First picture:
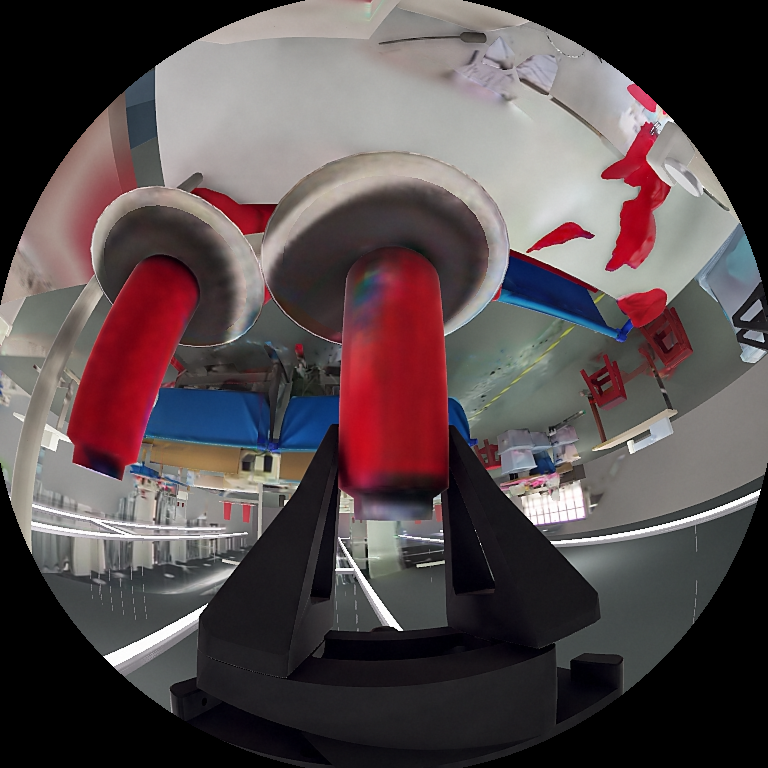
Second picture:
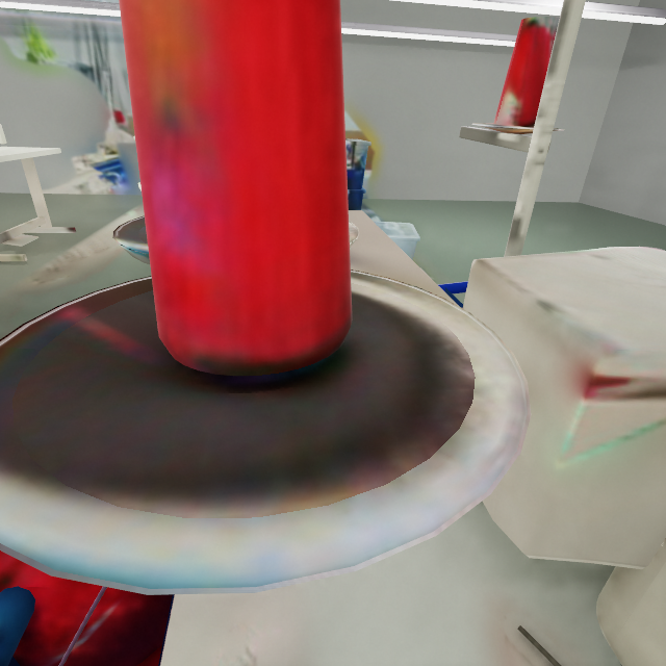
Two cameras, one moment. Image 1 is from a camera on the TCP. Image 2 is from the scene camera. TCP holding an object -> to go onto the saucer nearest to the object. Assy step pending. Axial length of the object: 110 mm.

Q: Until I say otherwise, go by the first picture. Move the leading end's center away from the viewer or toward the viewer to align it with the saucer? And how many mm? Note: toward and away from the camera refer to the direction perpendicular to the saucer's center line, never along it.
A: 1.5 mm toward

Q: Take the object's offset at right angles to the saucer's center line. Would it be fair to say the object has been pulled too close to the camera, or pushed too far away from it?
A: pushed

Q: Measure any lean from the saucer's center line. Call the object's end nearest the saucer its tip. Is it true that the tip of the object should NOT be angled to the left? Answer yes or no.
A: no

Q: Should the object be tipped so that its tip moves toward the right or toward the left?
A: Its tip should move toward the left.

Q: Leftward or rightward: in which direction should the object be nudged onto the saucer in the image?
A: Leftward

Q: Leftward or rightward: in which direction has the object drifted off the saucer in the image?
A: Rightward
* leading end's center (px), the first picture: (392, 281)
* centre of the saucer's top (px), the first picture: (387, 274)
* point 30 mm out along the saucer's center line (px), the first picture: (391, 315)
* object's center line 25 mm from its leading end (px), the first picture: (393, 316)
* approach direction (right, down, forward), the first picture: [-0.05, -0.87, 0.48]
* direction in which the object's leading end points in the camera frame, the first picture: [0.01, -0.88, 0.48]
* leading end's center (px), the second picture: (259, 332)
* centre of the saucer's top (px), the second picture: (263, 342)
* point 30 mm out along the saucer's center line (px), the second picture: (257, 229)
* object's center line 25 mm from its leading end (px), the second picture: (252, 234)
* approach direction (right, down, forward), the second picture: [-0.04, 0.89, 0.46]
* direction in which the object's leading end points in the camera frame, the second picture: [0.00, 0.91, 0.41]
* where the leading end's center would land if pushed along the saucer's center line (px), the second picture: (260, 347)
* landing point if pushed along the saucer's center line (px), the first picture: (392, 276)
